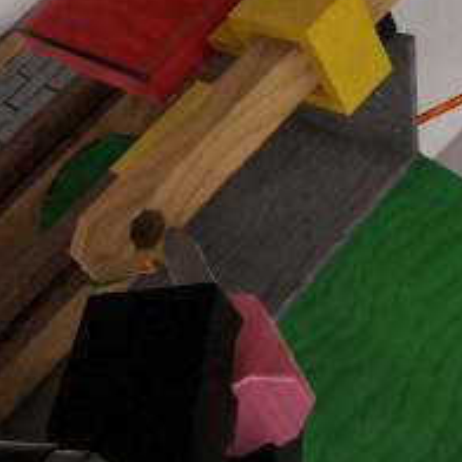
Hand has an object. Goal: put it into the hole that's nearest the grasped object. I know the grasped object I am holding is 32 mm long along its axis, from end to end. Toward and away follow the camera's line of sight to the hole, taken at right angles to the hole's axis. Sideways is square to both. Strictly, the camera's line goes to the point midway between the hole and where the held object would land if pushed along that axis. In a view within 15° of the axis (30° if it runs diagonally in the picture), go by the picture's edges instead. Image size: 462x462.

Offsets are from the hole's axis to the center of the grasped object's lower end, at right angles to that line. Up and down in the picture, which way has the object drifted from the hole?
Up
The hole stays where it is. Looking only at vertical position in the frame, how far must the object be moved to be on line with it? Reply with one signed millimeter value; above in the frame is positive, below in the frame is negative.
-1.7 mm
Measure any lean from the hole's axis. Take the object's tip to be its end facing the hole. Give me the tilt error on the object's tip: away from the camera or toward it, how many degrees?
Away from the camera, 6°
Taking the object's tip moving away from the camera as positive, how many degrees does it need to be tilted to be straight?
-6°
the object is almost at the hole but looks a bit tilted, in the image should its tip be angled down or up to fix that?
its tip should be angled down.
